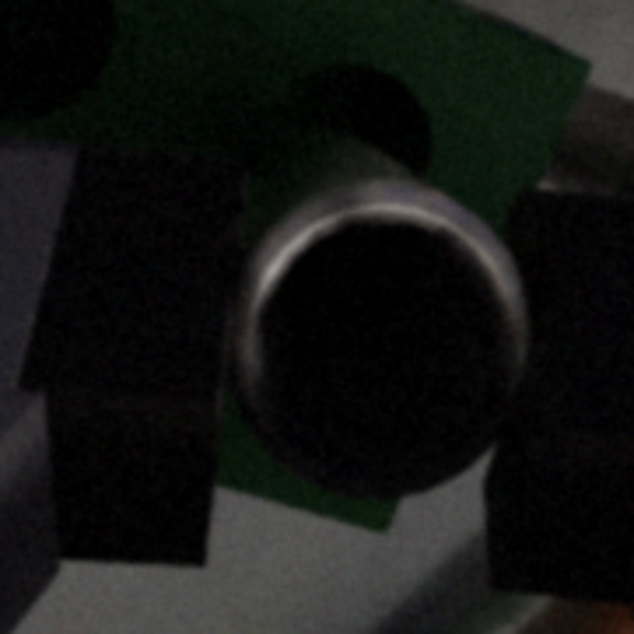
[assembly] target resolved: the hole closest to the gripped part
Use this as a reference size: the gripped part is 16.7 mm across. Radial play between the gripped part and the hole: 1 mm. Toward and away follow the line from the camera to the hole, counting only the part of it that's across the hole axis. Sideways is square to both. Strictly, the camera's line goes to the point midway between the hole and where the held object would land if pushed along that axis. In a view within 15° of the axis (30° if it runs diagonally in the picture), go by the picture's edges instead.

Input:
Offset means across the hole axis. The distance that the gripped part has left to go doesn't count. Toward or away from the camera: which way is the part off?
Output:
Away from the camera
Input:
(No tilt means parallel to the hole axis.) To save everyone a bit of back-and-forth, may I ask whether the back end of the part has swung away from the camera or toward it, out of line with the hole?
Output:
Toward
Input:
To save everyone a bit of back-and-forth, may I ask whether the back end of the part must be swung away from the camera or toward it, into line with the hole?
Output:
Away
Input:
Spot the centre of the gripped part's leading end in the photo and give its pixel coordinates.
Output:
(322, 210)
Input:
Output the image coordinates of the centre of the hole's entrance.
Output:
(346, 150)
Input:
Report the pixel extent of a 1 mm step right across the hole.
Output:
9.4
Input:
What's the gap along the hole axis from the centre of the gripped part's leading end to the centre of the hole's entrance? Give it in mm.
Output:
2.6 mm
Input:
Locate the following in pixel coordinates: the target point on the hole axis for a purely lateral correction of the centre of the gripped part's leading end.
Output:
(351, 157)
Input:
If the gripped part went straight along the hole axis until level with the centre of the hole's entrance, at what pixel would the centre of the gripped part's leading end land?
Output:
(317, 202)
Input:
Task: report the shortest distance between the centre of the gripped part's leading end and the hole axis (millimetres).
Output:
6.4
